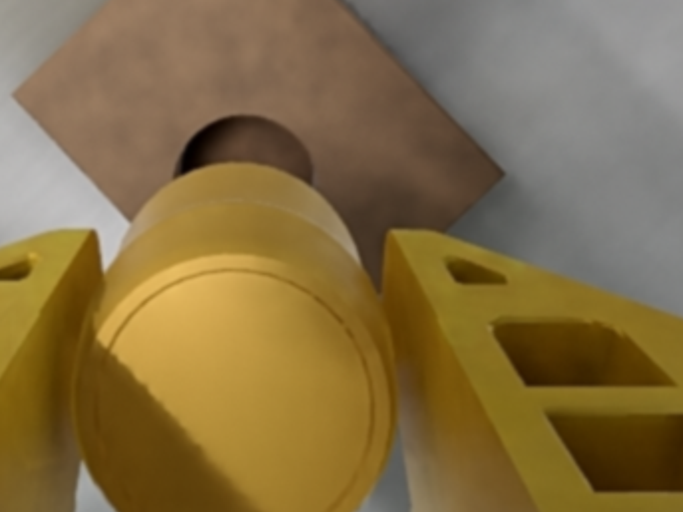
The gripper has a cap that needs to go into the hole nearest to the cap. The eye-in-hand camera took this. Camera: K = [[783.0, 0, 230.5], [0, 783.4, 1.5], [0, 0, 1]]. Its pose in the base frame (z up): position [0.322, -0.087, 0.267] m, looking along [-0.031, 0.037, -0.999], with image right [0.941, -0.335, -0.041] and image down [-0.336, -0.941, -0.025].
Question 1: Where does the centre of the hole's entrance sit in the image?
(244, 187)

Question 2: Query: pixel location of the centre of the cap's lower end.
(237, 284)

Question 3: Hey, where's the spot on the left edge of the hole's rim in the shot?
(172, 186)

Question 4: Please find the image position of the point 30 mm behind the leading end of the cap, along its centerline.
(234, 390)

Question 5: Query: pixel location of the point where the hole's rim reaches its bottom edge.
(244, 260)

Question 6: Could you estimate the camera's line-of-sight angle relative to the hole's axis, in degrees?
12 degrees

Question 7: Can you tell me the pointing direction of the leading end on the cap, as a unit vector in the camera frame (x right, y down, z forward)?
[0.02, 0.01, 1.00]

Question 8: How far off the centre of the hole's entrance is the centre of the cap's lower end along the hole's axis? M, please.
Hard to tell when looking along the axis: about 0.0870 to 0.1090 m. A side view would settle it.

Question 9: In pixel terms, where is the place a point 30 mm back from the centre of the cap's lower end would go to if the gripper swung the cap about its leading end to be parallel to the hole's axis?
(227, 384)

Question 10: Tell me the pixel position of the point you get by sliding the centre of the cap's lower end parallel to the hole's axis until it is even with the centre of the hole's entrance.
(249, 163)

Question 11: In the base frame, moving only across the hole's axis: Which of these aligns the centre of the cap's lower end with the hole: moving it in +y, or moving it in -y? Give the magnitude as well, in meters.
-y, 0.0054 m

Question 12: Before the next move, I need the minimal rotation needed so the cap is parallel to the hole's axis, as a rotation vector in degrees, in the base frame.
[-1, -1, 0]

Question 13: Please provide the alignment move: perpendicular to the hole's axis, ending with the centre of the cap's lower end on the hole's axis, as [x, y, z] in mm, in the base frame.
[-3.2, -5.4, 0.0]

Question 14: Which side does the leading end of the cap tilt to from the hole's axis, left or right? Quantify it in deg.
Left, 1 degree

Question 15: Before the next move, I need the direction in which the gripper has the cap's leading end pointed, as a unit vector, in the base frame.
[-0.01, 0.02, -1.00]

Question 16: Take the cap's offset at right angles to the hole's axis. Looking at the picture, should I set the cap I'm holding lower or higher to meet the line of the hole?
lower
